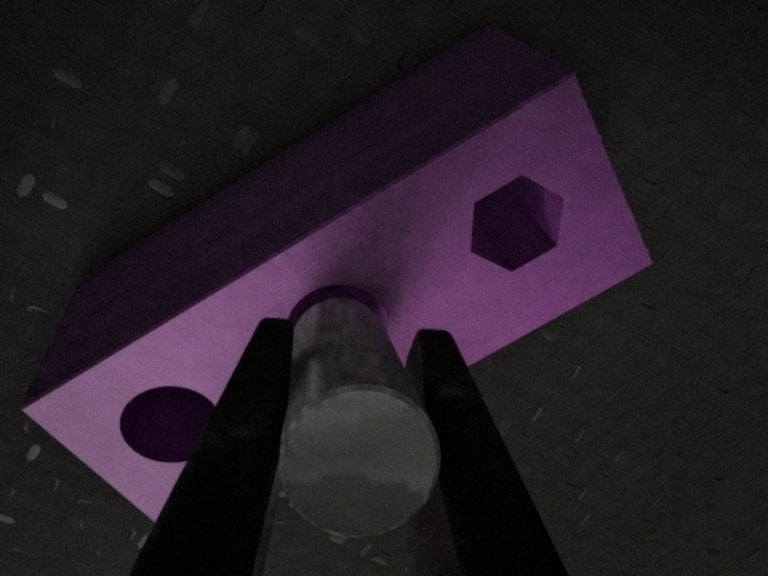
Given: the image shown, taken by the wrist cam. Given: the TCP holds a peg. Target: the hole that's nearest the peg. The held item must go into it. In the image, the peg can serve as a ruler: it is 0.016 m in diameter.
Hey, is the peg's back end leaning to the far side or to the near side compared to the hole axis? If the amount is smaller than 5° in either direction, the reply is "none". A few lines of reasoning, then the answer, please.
If it were straight, the peg would be seen about 34° from end-on
It's seen about 14° from end-on
Its back end leans 34 - 14 = 20° to the near side, so its leading end points to the far side
So: near side
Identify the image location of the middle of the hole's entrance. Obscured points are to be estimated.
(337, 329)
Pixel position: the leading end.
(339, 344)
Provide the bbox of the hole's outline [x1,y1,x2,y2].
[286, 284, 387, 370]
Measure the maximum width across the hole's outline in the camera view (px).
102 px
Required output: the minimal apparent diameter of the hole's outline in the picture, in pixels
85 px
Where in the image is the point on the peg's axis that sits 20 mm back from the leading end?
(345, 379)
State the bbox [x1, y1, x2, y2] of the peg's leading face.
[291, 297, 387, 390]
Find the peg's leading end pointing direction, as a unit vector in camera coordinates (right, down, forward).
[-0.11, -0.16, 0.98]
